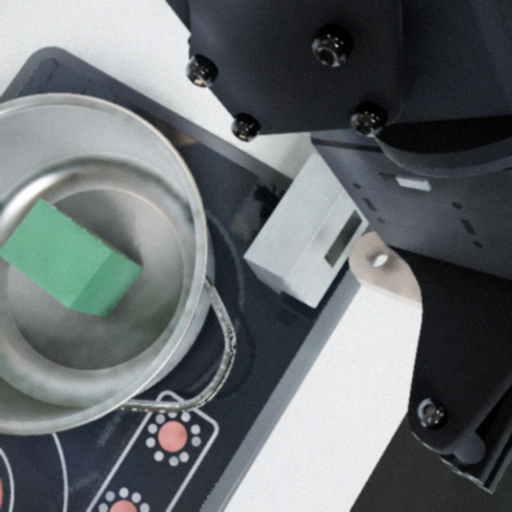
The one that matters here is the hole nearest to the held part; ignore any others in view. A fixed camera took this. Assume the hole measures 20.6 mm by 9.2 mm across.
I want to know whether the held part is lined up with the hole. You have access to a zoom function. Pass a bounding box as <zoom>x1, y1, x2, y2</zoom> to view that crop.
<zoom>310, 190, 430, 310</zoom>
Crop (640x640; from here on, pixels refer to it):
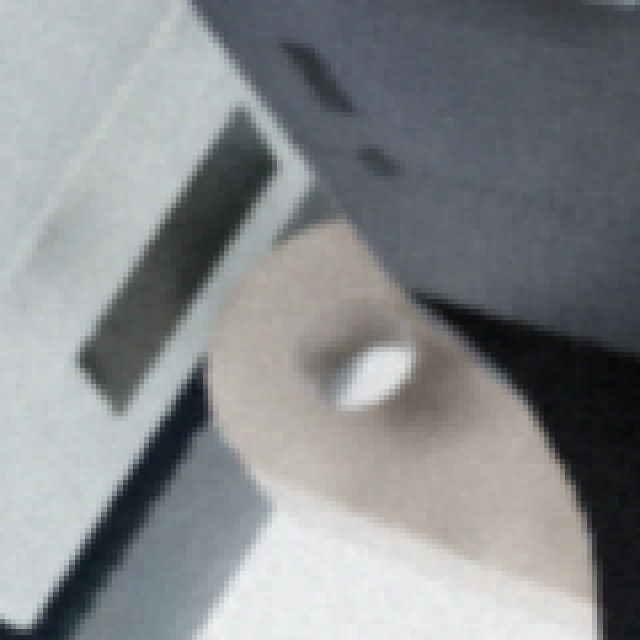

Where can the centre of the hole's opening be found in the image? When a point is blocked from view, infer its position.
[179, 260]

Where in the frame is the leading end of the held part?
[243, 321]

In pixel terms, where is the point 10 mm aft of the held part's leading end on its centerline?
[375, 379]

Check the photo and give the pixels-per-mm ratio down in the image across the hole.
15.2

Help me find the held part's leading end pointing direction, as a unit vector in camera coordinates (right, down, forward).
[-0.73, -0.37, 0.57]

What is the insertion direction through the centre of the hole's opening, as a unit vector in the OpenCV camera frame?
[-0.72, -0.38, 0.58]

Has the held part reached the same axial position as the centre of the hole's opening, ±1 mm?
No

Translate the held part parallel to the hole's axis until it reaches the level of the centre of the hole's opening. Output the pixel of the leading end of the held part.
[174, 290]

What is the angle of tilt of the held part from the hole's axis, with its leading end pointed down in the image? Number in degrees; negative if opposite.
0

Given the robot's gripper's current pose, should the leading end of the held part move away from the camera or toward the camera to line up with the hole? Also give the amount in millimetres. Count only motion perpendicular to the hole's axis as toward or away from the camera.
Toward, 1.0 mm

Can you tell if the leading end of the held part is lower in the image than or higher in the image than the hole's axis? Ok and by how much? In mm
Lower, 1.9 mm

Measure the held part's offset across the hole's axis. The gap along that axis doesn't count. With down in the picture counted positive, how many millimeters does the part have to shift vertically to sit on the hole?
-1.9 mm

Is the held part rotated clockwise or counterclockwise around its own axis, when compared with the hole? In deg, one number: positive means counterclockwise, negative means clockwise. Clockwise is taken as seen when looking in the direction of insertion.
0

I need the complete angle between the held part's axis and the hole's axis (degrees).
1 degree
